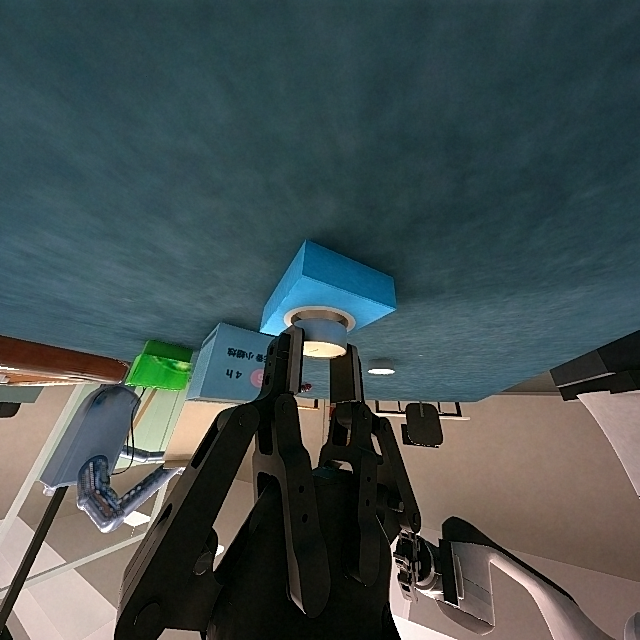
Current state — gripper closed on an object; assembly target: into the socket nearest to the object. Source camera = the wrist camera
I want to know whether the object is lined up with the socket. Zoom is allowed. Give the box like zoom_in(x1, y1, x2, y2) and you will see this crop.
zoom_in(240, 290, 360, 410)
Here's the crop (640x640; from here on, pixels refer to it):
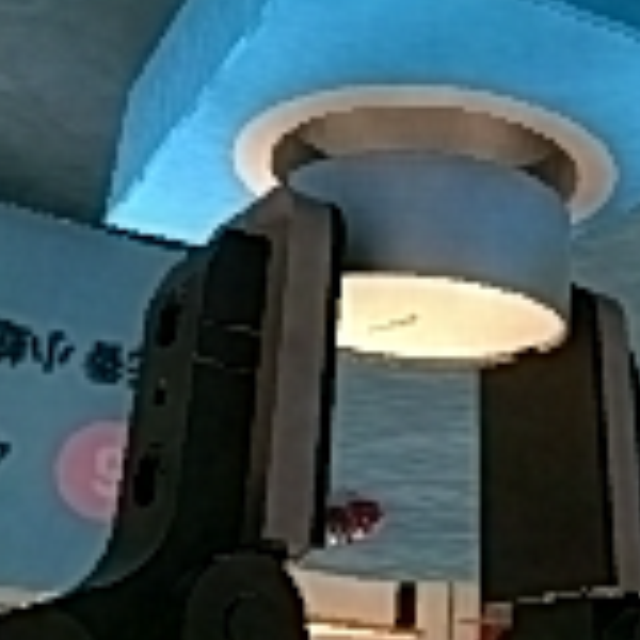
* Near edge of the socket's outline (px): [428, 105]
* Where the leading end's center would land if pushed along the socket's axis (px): [423, 183]
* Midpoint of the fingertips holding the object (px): [419, 312]
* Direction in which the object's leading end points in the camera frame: [0.06, -0.90, 0.42]
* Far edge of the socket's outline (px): [420, 233]
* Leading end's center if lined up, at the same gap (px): [422, 207]
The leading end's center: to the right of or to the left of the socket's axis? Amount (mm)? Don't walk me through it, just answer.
0.0 mm
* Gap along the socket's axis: 4.1 mm
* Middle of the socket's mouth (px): [423, 177]
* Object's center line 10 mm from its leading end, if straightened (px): [416, 286]
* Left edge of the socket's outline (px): [269, 167]
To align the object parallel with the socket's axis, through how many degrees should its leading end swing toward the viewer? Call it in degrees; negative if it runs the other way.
0
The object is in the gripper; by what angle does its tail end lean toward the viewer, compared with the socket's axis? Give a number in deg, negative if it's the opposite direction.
0
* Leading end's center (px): [421, 212]
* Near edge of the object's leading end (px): [425, 149]
